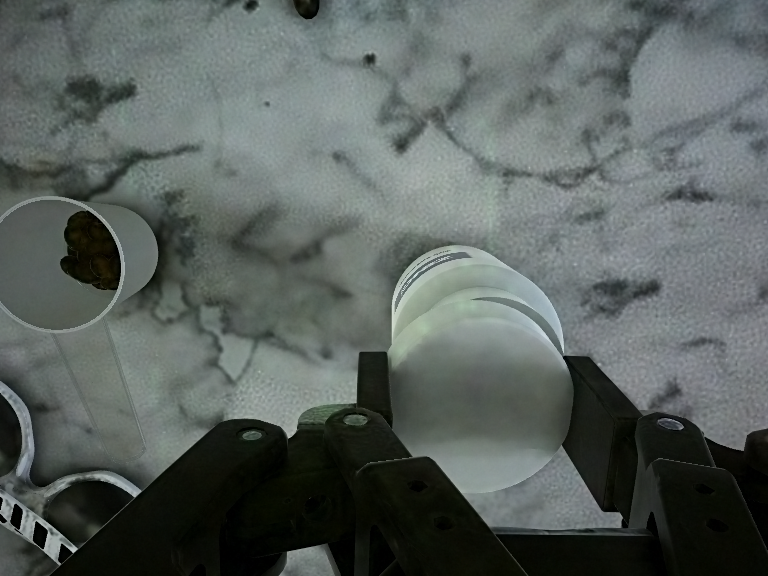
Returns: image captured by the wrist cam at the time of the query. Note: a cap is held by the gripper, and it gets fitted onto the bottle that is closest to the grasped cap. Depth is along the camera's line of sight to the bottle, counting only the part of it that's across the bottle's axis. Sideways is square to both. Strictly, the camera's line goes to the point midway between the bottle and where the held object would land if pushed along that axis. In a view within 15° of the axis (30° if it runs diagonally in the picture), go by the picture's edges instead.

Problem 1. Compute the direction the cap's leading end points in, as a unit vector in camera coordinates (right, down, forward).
[-0.04, -0.28, 0.96]
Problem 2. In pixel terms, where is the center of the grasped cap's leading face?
(469, 386)
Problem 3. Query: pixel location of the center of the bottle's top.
(489, 371)
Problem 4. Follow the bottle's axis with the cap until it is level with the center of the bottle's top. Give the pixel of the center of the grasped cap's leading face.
(466, 377)
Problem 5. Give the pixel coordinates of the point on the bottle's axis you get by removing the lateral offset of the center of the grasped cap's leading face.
(494, 379)
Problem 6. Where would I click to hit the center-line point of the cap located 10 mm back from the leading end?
(476, 403)
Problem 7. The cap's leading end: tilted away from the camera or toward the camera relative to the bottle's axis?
toward
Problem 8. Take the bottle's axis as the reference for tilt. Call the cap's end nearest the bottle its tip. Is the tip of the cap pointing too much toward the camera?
Yes
